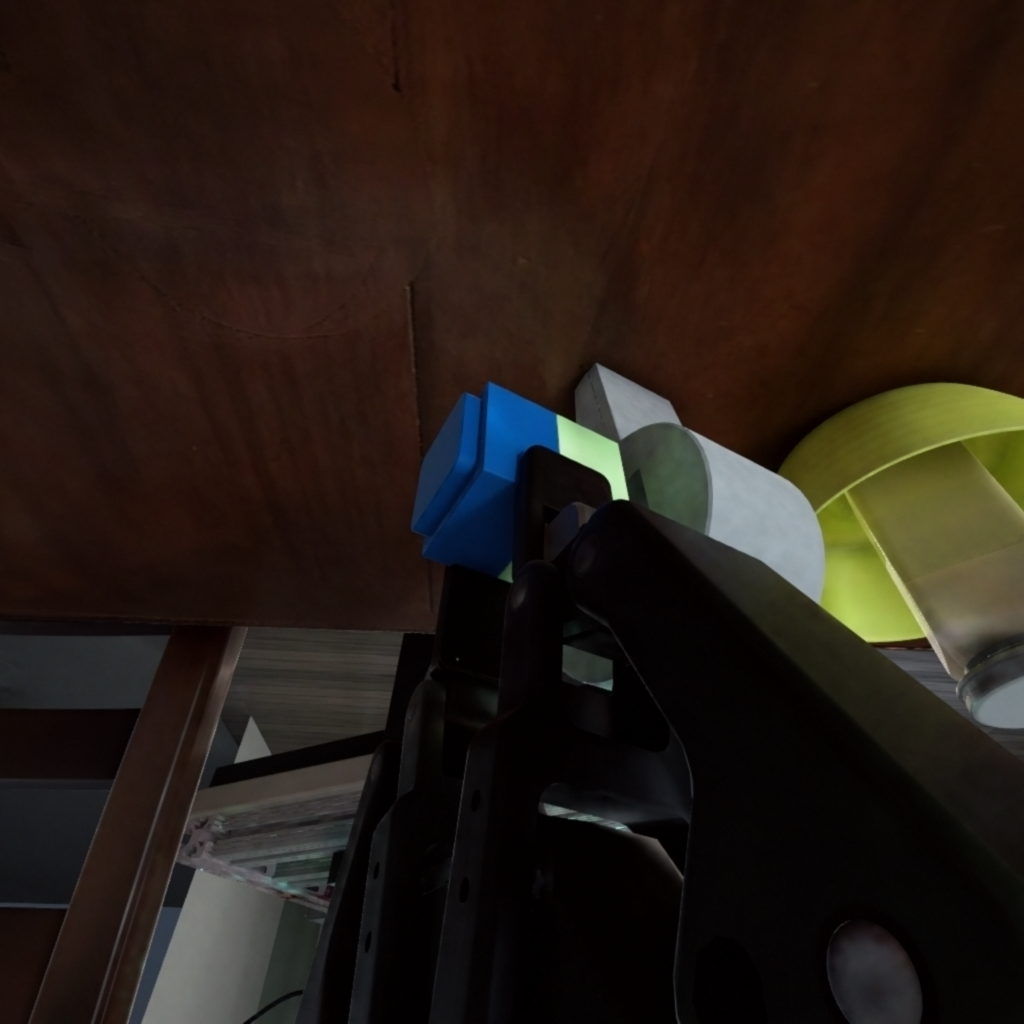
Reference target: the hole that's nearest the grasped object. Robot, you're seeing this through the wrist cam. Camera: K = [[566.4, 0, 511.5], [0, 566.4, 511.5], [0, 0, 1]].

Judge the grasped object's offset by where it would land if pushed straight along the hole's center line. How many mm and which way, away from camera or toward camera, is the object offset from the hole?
2.8 mm toward the camera.
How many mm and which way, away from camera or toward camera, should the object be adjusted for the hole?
2.8 mm away from the camera.
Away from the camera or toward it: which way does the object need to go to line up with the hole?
away
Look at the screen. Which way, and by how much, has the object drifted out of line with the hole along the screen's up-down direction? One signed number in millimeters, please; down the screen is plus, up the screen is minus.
-3.4 mm
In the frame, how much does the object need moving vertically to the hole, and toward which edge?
3.4 mm, toward the bottom edge
